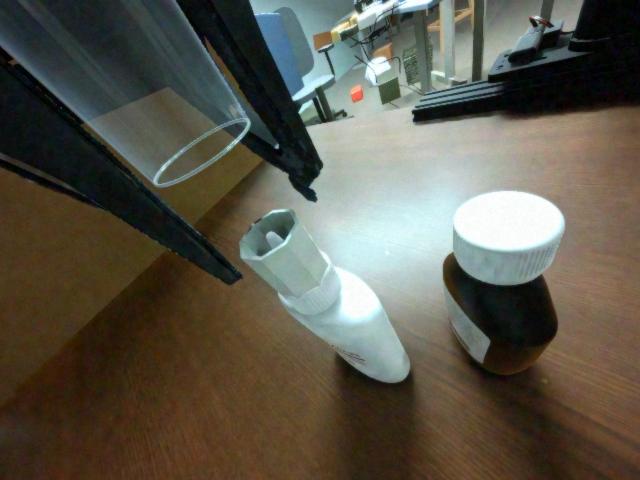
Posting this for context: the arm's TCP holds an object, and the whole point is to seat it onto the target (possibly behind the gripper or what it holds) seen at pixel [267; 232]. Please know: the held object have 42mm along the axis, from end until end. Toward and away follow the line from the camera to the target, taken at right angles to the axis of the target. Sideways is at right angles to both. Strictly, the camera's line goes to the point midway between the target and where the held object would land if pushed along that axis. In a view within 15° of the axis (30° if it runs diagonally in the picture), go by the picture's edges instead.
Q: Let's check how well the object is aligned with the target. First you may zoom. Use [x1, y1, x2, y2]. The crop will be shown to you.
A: [0, 0, 390, 390]
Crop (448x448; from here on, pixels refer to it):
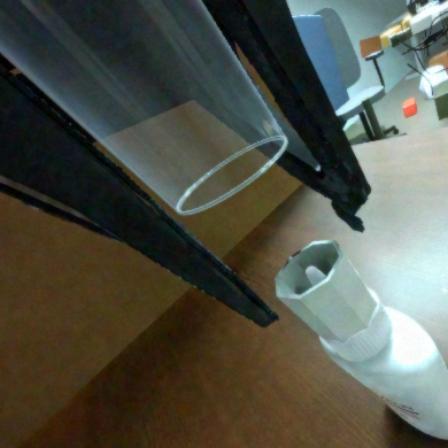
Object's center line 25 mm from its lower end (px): (127, 45)
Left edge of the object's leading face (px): (177, 211)
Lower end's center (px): (233, 173)
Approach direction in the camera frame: [0.41, 0.64, 0.65]
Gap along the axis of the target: 31.7 mm
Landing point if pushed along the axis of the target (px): (307, 261)
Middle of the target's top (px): (307, 267)
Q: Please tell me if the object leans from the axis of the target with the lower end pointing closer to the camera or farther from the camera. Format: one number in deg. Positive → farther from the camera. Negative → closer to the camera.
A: 2.8
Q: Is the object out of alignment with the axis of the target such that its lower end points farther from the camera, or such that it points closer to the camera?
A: Farther
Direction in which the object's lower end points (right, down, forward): [0.38, 0.62, 0.68]
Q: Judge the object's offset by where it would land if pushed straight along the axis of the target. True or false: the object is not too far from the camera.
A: False
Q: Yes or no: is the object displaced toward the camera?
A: No
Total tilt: 2.8 degrees
